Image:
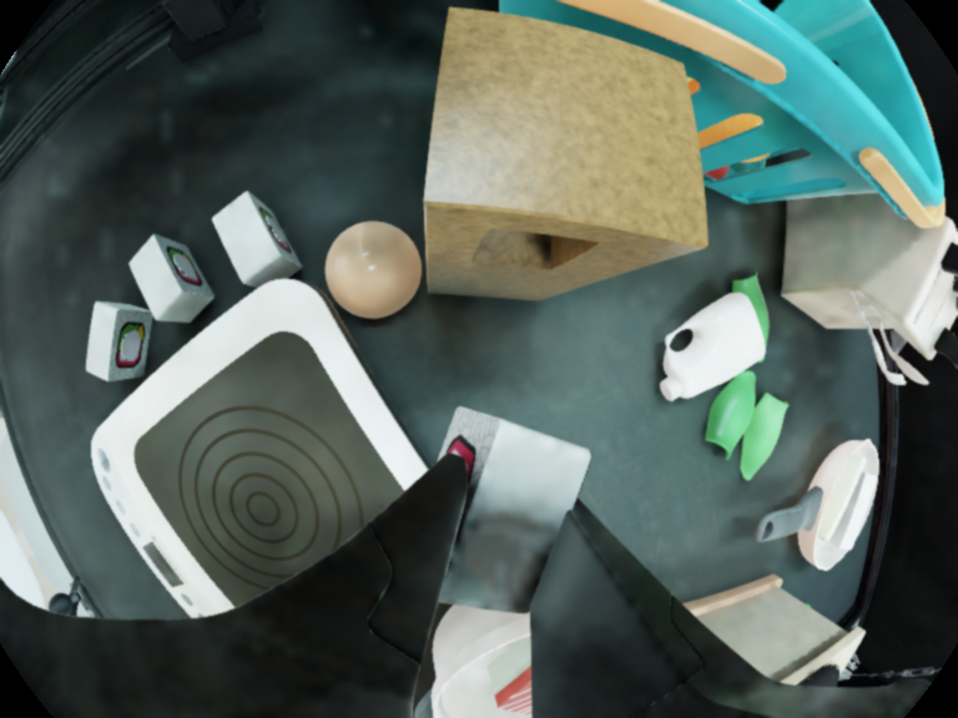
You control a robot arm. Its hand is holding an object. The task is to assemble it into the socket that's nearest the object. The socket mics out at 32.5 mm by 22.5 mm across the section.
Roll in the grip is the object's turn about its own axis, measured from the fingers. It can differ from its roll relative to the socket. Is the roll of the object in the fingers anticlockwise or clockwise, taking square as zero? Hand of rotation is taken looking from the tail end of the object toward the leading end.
Clockwise
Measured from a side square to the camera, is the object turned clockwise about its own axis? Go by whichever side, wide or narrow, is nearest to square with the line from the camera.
Yes
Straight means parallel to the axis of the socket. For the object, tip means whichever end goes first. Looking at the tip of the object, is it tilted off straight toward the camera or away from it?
Away
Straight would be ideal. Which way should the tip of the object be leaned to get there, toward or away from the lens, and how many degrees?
Toward the lens, 13°
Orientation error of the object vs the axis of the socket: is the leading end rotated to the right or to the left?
Right
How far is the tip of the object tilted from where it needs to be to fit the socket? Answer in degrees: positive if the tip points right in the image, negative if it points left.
+15°
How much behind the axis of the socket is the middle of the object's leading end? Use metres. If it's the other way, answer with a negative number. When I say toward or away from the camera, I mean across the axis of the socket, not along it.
-0.005
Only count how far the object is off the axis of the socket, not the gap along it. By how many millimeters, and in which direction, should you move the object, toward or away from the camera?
5 mm away from the camera
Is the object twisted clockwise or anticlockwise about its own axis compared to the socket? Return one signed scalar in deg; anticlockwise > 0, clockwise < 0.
-9
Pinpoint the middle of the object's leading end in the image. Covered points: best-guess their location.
(517, 425)
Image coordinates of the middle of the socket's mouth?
(526, 252)
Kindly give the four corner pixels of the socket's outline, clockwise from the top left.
(488, 227), (602, 242), (551, 270), (469, 262)
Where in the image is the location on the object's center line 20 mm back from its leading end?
(486, 512)
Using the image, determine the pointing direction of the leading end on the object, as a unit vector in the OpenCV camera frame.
[0.34, -0.93, 0.14]
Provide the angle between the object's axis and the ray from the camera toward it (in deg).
89°
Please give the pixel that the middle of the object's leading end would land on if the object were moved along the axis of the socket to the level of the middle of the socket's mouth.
(528, 247)
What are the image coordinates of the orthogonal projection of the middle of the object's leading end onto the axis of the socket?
(517, 420)
